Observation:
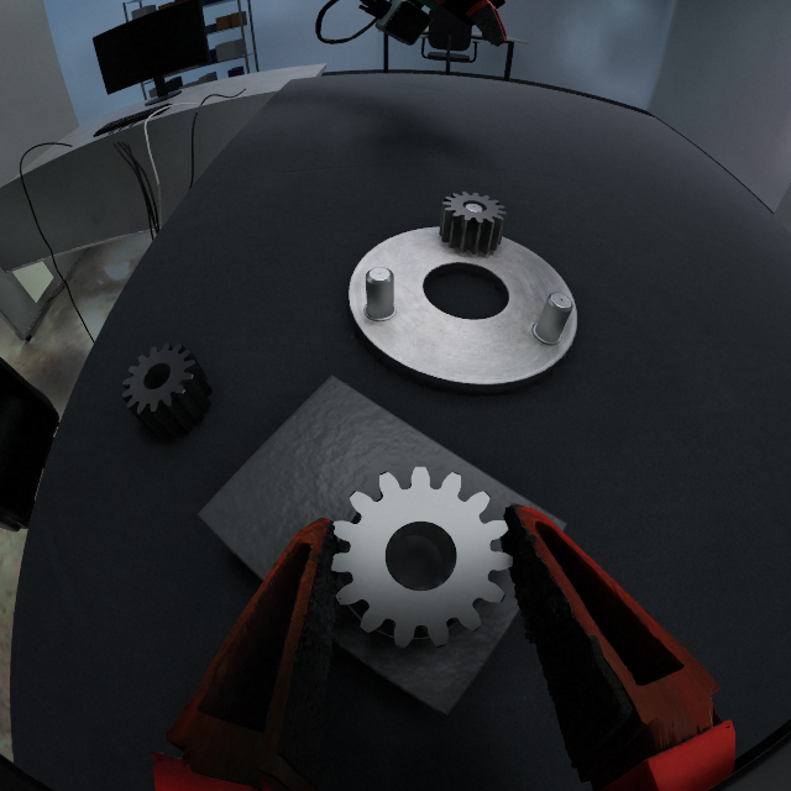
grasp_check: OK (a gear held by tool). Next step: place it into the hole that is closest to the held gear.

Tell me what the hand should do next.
Tilt the gear's top 6° toward the top of the picture, pivoting on its bottom. Then push it straight in.
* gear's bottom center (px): (414, 561)
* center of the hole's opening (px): (412, 564)
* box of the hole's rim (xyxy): [335, 492, 488, 639]
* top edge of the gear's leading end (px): (413, 489)
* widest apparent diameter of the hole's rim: 153 px
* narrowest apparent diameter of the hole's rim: 146 px
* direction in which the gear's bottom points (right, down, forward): [-0.01, 0.46, 0.89]
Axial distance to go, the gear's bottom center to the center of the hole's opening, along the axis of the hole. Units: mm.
Can't tell exactly from nearly end-on: about 2 to 15 mm. A look from the side would help.
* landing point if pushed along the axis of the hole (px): (413, 564)
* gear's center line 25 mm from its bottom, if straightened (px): (420, 543)
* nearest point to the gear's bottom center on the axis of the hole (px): (413, 560)
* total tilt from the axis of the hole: 6°
